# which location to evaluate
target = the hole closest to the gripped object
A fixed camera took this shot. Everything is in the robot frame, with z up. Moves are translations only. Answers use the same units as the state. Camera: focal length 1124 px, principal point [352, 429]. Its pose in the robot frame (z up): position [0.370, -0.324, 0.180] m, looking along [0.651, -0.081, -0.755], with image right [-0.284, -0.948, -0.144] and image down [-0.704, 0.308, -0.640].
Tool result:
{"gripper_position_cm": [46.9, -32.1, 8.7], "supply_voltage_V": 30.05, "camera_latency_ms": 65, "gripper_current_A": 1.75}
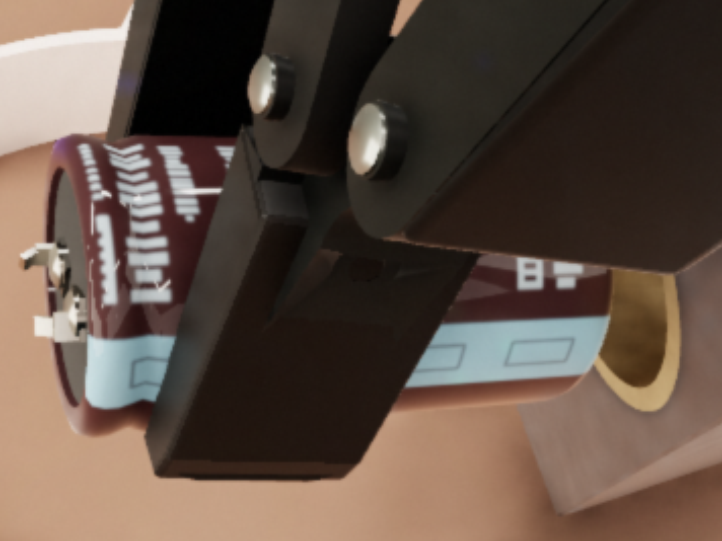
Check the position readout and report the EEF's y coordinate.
-32.1
